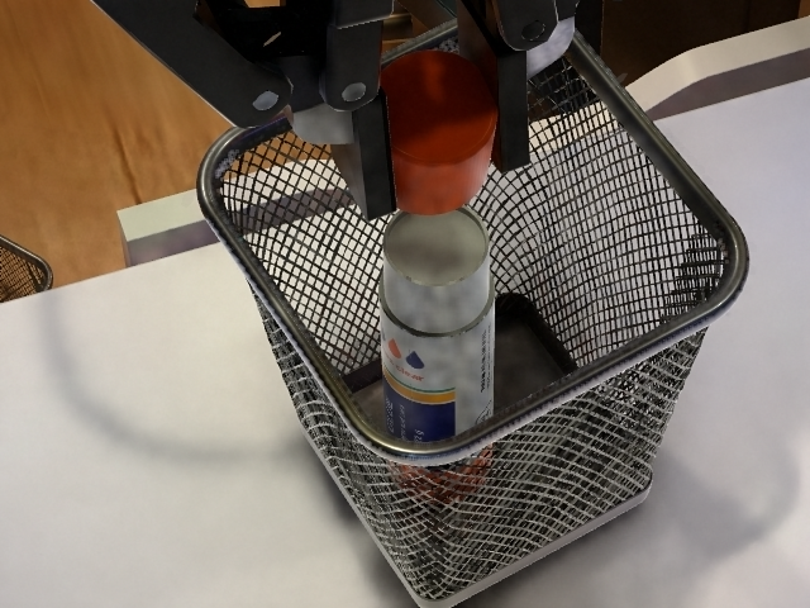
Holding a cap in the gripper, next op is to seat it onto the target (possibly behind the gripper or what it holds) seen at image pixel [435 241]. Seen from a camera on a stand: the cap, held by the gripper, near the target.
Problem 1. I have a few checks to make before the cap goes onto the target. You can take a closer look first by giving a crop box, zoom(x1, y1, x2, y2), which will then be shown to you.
zoom(200, 0, 580, 380)
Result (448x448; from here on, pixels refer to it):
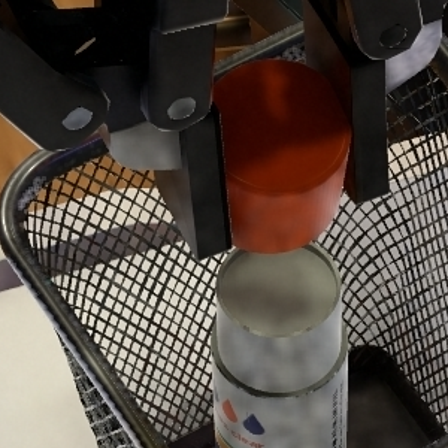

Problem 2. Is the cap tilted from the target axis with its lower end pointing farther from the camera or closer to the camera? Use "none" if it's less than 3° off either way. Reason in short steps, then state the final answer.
If it were straight, the cap would be seen about 36° from end-on
It's seen about 26° from end-on
Its rear end leans 36 - 26 = 10° closer to the camera, so its lower end points farther from the camera
Final answer: Farther

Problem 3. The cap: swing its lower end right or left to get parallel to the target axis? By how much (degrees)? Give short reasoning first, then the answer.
Lower end at [266, 186]
20 mm back along its center line: [273, 137]
If it were straight, that would be at [265, 119]
The difference has a component of 7.9 px right
At about 5.63 px/mm, that's 7.9 / 5.63 = 1.4 mm
Its rear end leans asin(1.4 / 20) = 4° that way, so its lower end points left
Final answer: Right, 4°

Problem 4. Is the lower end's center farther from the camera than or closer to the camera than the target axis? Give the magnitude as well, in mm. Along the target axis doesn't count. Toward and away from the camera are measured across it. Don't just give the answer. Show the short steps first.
Lower end at [266, 186], target at [278, 285]
Gap along the axis ≈ 24.8 mm
Pushed straight on, it lands at [268, 263]
Its miss has a component of 21.9 px farther from the camera
Scale that way ≈ 4.33 px/mm
Offset = 21.9 / 4.33 = 5.1 mm
Final answer: Farther, 5.1 mm
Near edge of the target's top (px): [279, 338]
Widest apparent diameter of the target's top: 126 px
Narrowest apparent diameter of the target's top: 102 px
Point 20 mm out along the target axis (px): [277, 223]
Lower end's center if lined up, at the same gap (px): [277, 208]
